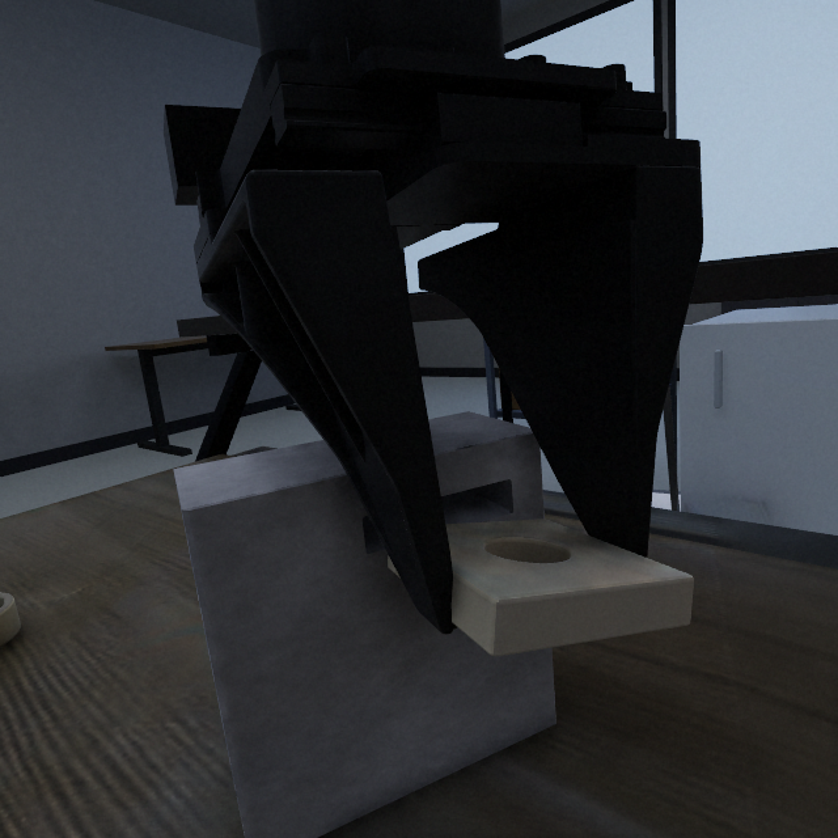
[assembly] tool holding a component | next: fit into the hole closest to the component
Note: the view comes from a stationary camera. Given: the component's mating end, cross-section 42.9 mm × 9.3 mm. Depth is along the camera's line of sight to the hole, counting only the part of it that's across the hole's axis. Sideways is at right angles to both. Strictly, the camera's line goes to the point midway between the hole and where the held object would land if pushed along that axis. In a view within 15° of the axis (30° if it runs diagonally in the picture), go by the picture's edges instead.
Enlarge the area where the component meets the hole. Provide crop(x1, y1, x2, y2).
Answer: crop(370, 310, 760, 700)
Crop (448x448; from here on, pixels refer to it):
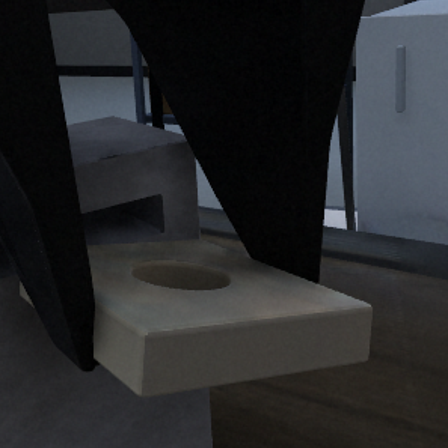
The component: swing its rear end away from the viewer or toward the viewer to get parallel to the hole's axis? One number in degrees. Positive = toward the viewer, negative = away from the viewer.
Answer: -3
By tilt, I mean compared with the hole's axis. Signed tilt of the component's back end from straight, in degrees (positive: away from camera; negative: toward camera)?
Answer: -3°
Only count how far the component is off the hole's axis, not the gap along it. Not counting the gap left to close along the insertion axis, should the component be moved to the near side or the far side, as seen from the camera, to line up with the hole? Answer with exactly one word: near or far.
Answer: near
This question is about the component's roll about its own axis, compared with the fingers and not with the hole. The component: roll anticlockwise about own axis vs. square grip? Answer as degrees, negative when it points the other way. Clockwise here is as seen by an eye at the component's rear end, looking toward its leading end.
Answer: -10
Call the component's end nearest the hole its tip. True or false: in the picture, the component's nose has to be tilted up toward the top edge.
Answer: True
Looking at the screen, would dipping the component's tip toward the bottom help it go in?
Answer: No
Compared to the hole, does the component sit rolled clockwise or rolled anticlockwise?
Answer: clockwise
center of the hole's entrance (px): (83,234)
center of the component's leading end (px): (115,264)
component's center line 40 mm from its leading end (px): (241,334)
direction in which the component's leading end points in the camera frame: [-0.40, -0.08, 0.91]
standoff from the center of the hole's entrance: 14 mm
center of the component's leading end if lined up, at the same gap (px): (114,254)
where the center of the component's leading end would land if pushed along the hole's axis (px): (83,243)
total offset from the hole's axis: 2 mm
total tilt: 4°
